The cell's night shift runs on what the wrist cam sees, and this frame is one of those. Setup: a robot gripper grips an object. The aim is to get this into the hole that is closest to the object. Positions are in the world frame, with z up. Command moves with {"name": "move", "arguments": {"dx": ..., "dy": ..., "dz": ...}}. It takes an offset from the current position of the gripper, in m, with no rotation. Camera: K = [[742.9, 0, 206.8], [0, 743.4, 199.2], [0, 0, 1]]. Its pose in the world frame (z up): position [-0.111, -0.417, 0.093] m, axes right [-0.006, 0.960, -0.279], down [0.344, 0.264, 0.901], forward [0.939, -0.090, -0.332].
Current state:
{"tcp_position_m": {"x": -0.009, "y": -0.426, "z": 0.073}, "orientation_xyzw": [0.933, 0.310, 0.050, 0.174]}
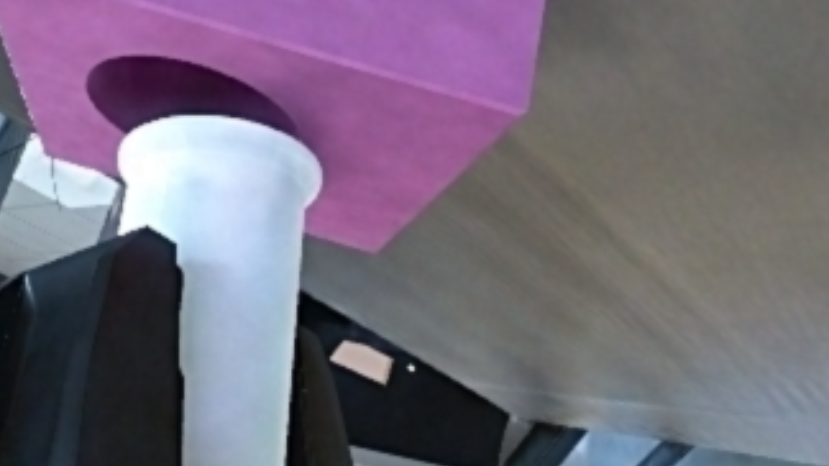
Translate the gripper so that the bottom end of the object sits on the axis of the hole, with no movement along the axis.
{"name": "move", "arguments": {"dx": -0.001, "dy": -0.006, "dz": 0.000}}
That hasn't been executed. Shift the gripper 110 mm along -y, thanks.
{"name": "move", "arguments": {"dx": 0.000, "dy": -0.110, "dz": 0.000}}
